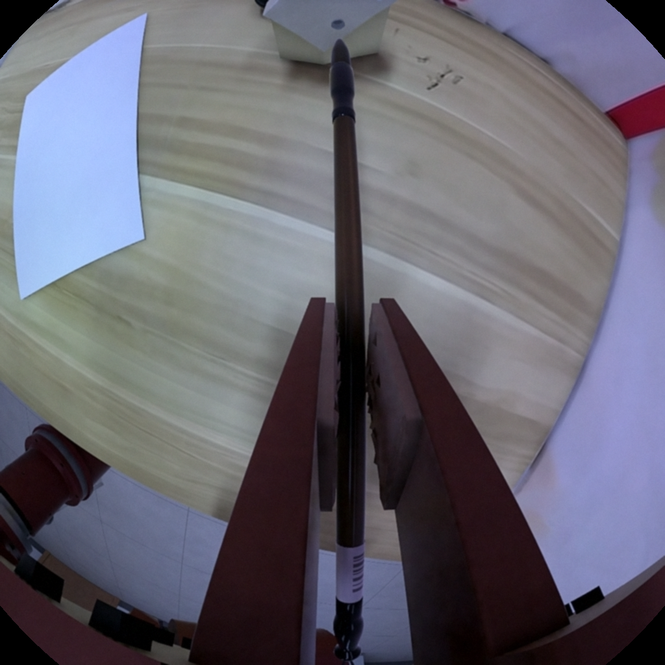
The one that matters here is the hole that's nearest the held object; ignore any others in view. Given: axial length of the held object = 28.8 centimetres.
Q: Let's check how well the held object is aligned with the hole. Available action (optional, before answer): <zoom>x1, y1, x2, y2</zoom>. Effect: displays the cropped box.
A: <zoom>280, 0, 380, 100</zoom>
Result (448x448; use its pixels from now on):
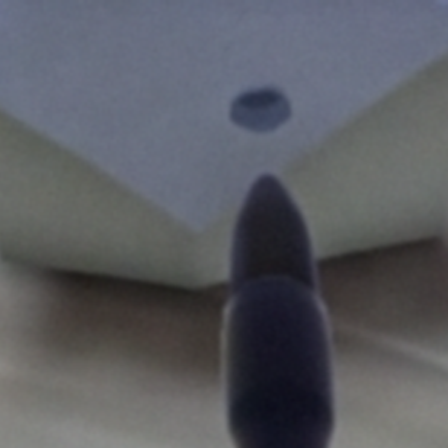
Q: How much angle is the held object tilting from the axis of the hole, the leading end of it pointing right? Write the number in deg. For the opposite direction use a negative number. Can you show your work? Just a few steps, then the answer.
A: Leading end at [267, 173]
30 mm back along its center line: [273, 288]
If it were straight, that would be at [286, 291]
The difference has a component of 12.1 px left
At about 10.23 px/mm, that's 12.1 / 10.23 = 1.2 mm
Its tail end leans asin(1.2 / 30) = 2° that way, so its leading end points right
Answer: 2
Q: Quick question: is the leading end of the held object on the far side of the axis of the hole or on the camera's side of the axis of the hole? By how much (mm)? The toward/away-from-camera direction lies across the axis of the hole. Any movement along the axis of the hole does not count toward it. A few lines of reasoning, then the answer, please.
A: Leading end at [267, 173], hole at [260, 109]
Gap along the axis ≈ 41.3 mm
Pushed straight in, it lands at [247, 60]
Its miss has a component of 50.2 px towards the camera
Scale that way ≈ 5.75 px/mm
Offset = 50.2 / 5.75 = 8.7 mm
Answer: Camera's side, 8.7 mm
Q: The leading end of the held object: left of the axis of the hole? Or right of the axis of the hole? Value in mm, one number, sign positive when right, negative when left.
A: -0.6
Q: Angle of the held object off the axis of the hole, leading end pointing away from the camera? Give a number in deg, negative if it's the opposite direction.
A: 1
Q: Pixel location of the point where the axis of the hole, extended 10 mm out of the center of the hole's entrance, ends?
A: [264, 134]
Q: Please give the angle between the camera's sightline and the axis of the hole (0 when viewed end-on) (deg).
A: 24°
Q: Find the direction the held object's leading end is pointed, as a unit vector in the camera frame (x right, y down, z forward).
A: [-0.01, -0.99, 0.14]
